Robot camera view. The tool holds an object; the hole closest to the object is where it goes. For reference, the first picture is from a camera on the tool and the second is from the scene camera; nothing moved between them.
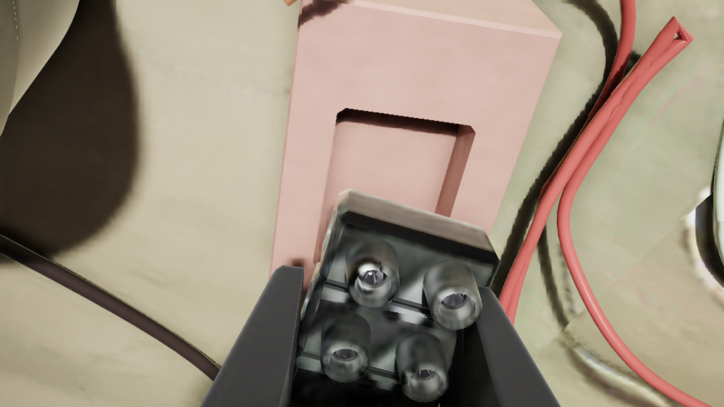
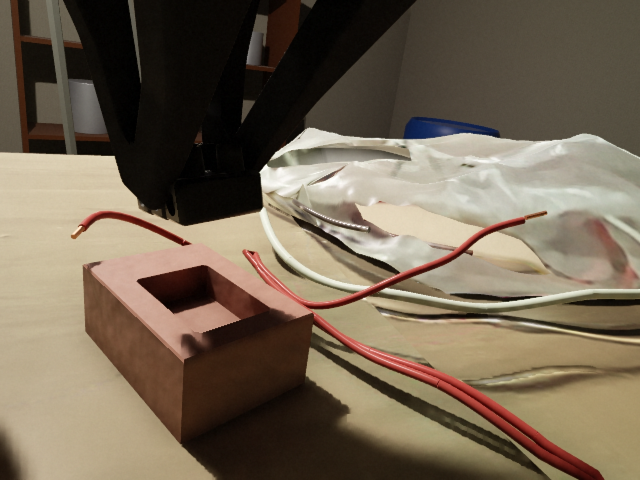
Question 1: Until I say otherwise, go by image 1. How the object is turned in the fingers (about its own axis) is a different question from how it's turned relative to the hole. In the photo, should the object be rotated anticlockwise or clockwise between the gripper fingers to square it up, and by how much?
It should be rotated 10.2° anticlockwise between the fingers.
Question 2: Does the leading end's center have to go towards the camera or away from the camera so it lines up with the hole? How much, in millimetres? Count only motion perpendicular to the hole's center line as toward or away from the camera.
0 mm
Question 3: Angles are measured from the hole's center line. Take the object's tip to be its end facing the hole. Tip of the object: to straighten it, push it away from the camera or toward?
Toward
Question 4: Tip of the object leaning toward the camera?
No
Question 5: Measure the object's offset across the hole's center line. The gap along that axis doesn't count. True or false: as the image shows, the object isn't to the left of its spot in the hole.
False
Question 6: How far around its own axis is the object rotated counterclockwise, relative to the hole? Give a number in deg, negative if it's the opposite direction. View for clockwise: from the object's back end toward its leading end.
-7.9
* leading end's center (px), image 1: [380, 302]
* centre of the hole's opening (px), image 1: [389, 201]
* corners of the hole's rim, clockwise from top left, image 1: [338, 107], [477, 126], [430, 279], [311, 267]
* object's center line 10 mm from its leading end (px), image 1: [383, 342]
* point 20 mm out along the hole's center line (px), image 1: [399, 276]
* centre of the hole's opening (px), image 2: [202, 294]
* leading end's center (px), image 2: [198, 211]
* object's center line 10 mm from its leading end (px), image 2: [193, 172]
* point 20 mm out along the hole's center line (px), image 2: [205, 226]
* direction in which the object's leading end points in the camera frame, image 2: [0.07, 0.97, 0.24]
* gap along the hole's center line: 25 mm
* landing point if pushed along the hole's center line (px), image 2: [194, 298]
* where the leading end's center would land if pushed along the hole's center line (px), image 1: [371, 205]
